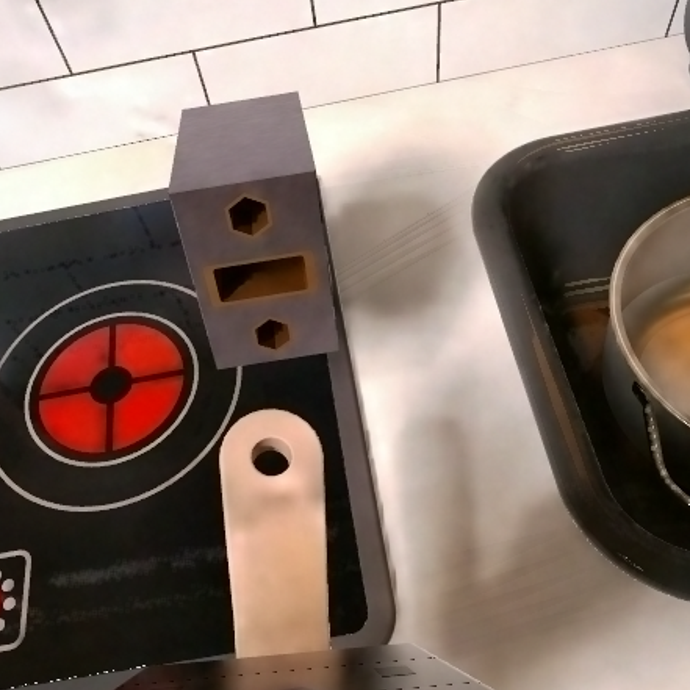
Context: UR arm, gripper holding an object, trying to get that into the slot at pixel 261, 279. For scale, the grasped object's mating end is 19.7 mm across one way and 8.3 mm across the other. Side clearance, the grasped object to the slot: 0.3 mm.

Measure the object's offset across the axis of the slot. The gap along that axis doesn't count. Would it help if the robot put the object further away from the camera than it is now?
No

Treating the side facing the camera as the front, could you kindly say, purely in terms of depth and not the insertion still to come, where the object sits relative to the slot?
Behind it

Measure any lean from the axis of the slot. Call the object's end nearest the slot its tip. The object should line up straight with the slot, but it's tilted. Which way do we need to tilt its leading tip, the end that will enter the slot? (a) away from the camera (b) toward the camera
a

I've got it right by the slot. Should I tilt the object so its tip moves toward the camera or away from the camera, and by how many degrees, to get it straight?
Tip away from the camera, 27°

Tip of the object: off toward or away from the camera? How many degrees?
Toward, 27°

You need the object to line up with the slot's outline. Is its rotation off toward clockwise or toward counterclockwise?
It's off toward clockwise.
